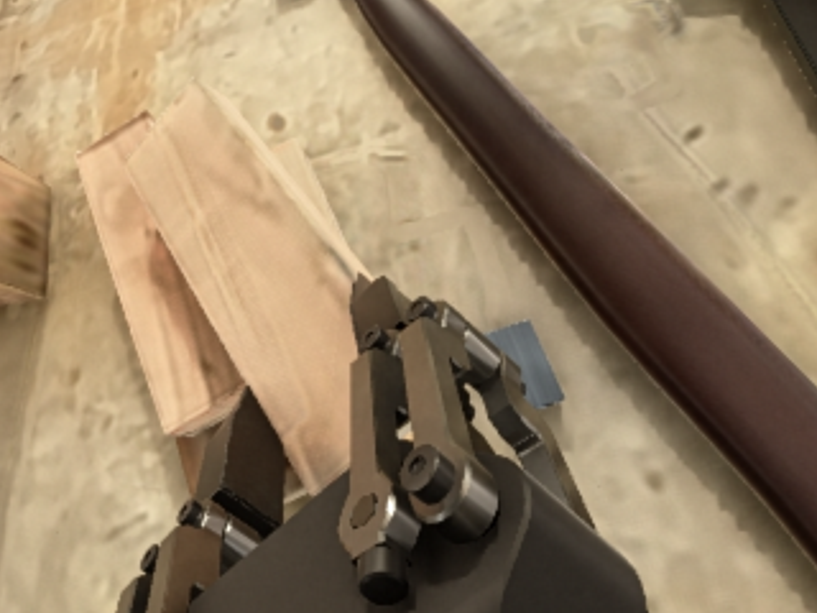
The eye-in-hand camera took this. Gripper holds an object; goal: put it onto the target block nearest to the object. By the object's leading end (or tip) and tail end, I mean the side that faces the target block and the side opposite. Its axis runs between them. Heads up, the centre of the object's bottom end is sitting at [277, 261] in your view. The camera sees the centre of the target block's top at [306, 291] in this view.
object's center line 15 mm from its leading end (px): [255, 254]
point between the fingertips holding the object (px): [312, 327]
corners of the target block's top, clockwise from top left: [213, 178], [295, 136], [435, 448], [321, 496]
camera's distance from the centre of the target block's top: 25.1 cm
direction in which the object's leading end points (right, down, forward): [0.52, 0.24, 0.82]
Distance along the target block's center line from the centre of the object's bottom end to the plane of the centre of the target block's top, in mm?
Unclear at this size: about 23 to 49 mm. A closer look would help.
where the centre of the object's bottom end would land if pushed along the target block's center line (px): [304, 286]
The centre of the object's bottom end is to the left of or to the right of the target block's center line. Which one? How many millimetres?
0.9 mm left
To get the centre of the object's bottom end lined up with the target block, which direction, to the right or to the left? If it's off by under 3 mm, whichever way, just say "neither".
neither
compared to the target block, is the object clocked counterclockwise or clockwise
counterclockwise
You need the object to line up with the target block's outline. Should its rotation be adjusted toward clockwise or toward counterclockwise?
It should be adjusted toward clockwise.
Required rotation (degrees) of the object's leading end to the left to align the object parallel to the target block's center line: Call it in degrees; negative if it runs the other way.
14
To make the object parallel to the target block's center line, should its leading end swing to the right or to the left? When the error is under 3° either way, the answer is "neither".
left
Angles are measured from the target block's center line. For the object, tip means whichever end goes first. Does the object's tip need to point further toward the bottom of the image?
Yes
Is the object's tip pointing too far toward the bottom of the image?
No
